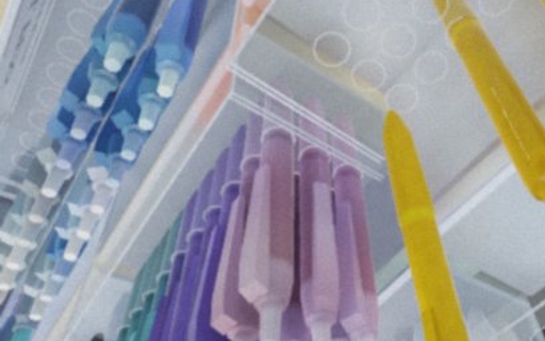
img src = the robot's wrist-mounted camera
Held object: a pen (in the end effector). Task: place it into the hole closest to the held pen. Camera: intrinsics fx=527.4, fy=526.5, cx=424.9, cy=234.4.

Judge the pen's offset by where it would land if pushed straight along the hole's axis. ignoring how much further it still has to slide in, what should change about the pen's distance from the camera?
make it closer

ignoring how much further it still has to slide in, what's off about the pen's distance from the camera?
it's too far

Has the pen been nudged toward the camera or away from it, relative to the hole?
Away from it

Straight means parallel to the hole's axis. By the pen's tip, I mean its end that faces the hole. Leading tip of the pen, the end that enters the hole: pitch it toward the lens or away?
Away

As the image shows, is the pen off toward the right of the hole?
No

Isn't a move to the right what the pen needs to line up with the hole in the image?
Yes
